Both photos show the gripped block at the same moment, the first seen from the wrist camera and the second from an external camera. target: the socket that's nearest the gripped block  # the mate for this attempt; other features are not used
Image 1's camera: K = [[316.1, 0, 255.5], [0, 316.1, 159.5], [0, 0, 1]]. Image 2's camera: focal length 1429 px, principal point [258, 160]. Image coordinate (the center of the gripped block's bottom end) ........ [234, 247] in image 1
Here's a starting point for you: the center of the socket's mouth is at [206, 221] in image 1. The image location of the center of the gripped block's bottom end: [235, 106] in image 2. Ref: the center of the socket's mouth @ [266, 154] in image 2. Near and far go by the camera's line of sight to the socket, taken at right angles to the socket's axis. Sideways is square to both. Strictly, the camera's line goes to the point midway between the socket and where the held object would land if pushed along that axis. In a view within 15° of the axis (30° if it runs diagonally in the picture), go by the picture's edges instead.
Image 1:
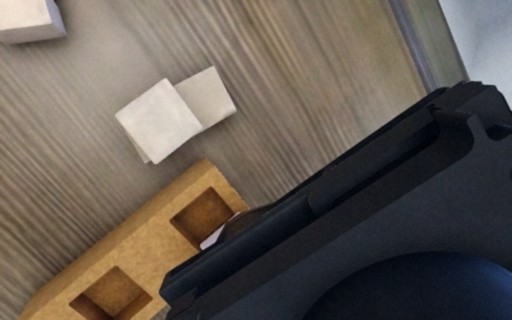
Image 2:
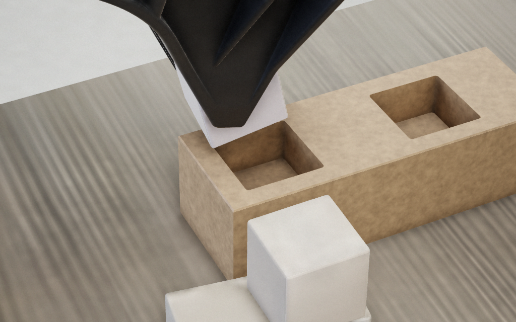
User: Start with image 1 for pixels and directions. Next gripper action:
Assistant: Swing the gripped block's tail end 13° left and 8° to the far side, pivoting on its leading end. Twist it 6° counterclockwise, as seen from its tail end. Move the gripped block 5.8 mm left and 19.0 mm to the near side. Then guide it straight in.
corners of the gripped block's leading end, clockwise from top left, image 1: [198, 245], [239, 210], [265, 249], [228, 285]
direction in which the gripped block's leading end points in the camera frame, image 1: [-0.45, 0.07, 0.89]
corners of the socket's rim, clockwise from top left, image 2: [209, 142], [285, 119], [324, 166], [246, 191]
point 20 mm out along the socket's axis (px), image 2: [267, 108]
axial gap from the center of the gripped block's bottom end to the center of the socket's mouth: 8.4 mm
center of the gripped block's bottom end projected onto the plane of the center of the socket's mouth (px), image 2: [235, 125]
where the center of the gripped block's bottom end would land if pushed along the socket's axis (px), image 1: [230, 241]
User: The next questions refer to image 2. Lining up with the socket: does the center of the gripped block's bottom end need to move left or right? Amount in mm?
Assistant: right, 11.0 mm
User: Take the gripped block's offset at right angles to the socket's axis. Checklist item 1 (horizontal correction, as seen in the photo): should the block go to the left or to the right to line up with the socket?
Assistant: Right
